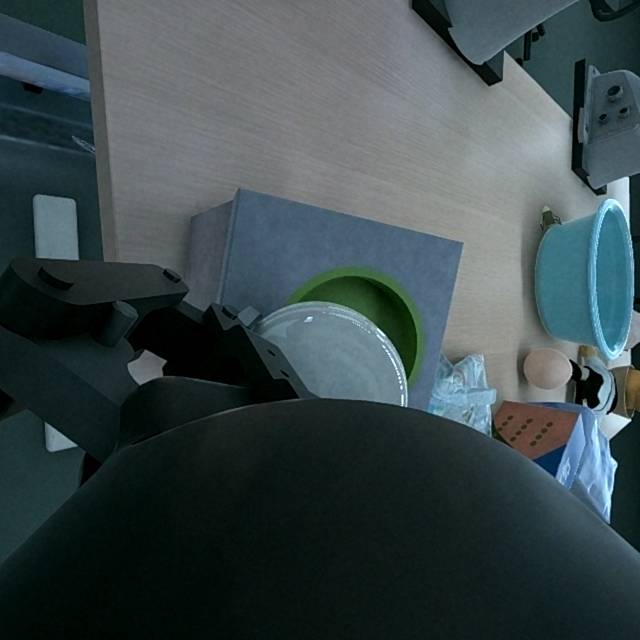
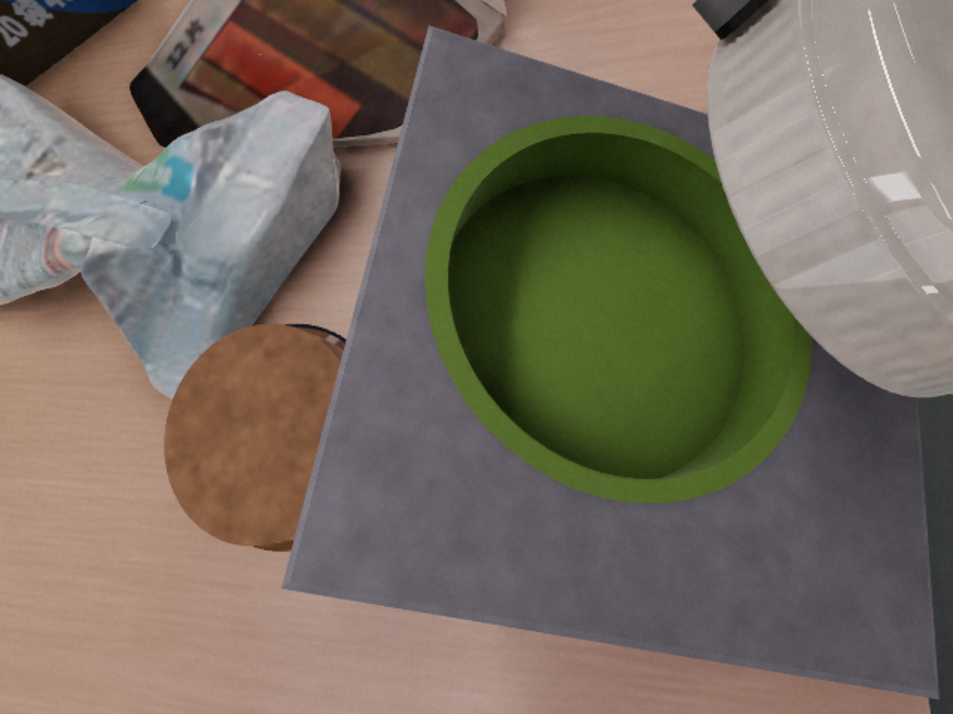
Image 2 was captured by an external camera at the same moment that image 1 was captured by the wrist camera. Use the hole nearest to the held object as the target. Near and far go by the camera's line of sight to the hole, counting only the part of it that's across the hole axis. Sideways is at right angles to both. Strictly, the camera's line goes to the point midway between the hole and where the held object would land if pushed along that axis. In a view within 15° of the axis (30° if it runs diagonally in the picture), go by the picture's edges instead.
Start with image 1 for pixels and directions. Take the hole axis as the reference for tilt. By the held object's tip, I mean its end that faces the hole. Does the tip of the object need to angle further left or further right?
Further left

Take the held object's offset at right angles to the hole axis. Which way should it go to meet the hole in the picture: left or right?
Right

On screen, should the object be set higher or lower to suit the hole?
higher

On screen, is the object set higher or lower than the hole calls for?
lower

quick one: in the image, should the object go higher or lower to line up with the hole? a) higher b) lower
a
